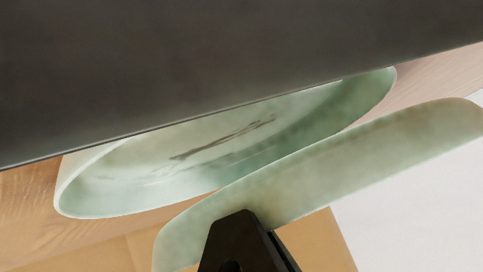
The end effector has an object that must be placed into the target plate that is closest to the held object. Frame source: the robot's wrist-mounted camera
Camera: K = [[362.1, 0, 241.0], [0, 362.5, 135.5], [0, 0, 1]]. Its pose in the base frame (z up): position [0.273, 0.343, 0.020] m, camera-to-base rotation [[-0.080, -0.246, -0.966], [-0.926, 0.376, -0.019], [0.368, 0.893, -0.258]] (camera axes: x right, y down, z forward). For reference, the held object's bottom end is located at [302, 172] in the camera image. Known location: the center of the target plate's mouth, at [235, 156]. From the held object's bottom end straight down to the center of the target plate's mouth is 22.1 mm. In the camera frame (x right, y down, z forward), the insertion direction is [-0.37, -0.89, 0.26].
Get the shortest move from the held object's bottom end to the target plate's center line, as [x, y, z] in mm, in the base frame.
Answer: [3.3, 31.0, 0.0]
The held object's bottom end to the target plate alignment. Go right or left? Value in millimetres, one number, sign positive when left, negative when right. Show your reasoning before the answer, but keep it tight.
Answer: Leading end at [302, 172], target plate at [235, 156]
Gap along the axis ≈ 22.1 mm
Pushed straight in, it lands at [286, 136]
Its miss has a component of 54.3 px right
Scale that way ≈ 1.77 px/mm
Offset = 54.3 / 1.77 = 30.7 mm
Answer: +30.7
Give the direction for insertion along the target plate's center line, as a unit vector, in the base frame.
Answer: [0.00, 0.00, -1.00]
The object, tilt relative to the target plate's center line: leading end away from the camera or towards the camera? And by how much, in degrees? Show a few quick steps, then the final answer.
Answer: If it were straight, the object would be seen about 84° from end-on
It's seen about 84° from end-on
Its rear end leans 84 - 84 = 0°
Answer: 0°
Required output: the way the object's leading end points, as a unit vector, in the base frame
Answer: [0.00, 0.02, -1.00]
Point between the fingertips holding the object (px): [237, 220]
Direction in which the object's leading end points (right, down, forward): [-0.39, -0.88, 0.26]
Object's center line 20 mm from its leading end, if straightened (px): [317, 206]
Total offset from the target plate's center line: 31.2 mm
